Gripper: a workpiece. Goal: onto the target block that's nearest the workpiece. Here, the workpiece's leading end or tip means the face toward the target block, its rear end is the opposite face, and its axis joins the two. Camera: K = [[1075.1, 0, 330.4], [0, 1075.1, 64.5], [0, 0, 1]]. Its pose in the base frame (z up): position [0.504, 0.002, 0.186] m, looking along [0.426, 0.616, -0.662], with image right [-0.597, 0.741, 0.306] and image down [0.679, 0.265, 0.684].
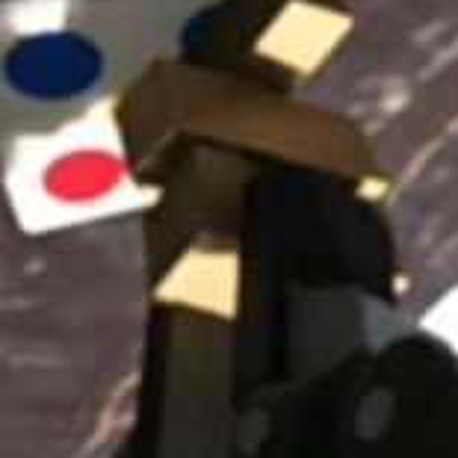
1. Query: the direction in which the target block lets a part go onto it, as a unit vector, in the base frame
[0.00, 0.00, -1.00]

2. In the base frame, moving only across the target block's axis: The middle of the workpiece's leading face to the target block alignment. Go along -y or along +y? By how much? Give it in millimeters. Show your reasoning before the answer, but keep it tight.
Move right ≈ 0.8 mm, along [-0.74, 0.67, 0.00]
Move to the far side ≈ -2.5 mm, along [0.67, 0.74, 0.00]
y: 0.8 × 0.67 + -2.5 × 0.74 = -1.3 mm
Answer: -y, 1.3 mm

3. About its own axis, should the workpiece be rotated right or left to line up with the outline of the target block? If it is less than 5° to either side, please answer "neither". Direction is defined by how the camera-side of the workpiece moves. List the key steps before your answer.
Across its leading end, its midline runs from (163, 181) to (363, 235)
Matched to the target block, that would run from (167, 177) to (359, 238)
So it's rolled about 3° left
Answer: neither

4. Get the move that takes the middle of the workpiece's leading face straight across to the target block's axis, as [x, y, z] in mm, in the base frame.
[-2.2, -1.3, 0.0]

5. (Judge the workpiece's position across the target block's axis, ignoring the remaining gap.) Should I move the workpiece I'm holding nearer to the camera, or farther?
I should move it nearer.

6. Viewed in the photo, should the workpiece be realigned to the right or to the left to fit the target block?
Right

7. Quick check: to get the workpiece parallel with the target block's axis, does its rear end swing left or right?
Right

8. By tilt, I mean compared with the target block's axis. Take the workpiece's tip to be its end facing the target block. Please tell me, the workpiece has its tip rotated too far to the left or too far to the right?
Too far to the right.

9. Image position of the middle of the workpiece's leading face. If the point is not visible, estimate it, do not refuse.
(269, 209)

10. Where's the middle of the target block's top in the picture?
(266, 184)

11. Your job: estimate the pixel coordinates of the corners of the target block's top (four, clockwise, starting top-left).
(174, 124), (390, 184), (341, 234), (125, 185)

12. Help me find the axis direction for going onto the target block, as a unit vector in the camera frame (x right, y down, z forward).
[-0.31, -0.68, 0.66]

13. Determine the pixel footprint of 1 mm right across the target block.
6.6

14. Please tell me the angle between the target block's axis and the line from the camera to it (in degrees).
53°

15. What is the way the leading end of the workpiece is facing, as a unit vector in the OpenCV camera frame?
[-0.18, -0.71, 0.68]

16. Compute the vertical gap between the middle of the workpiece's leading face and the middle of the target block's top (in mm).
2.8 mm

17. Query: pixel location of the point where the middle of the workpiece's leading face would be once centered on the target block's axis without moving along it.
(271, 199)

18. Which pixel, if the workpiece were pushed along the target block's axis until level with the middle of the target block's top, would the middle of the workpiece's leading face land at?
(264, 195)
